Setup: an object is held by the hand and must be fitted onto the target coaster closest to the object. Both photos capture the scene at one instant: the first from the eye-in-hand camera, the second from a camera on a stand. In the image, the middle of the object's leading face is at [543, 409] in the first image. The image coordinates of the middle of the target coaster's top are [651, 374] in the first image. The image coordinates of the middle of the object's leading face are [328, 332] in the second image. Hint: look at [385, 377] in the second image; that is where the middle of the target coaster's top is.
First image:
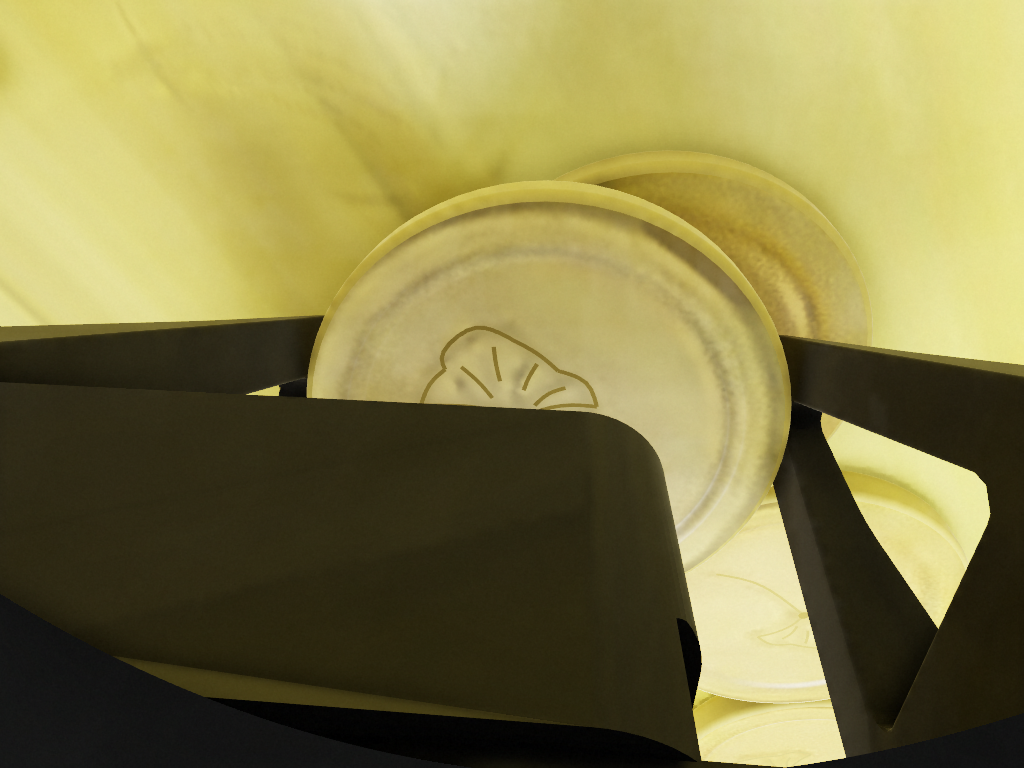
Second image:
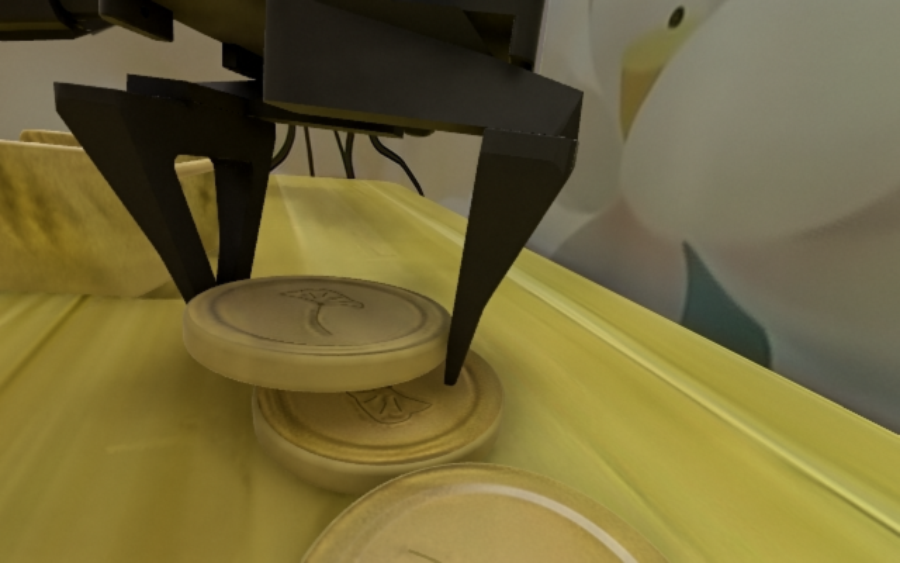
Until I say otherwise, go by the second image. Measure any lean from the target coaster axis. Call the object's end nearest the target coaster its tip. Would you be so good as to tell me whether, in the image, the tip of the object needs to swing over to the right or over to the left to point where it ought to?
It needs to swing 3° over to the right.
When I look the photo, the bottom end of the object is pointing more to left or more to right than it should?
left
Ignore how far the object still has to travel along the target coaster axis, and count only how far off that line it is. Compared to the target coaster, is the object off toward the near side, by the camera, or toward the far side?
Toward the far side, 7 mm.
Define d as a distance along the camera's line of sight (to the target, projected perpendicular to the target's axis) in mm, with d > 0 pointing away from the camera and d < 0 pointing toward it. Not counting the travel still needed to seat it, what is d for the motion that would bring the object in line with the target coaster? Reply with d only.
-7
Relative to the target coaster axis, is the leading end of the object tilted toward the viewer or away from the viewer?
Toward
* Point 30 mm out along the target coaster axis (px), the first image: [668, 482]
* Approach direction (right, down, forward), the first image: [0.08, -0.56, 0.82]
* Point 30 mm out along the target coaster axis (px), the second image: [391, 292]
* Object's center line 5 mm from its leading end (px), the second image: [329, 317]
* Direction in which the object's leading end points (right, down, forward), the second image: [-0.13, 0.96, 0.23]
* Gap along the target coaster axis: 13 mm
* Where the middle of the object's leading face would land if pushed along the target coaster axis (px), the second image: [328, 367]
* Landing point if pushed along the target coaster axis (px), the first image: [547, 369]
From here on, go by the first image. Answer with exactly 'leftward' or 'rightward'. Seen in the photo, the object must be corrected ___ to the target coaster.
rightward
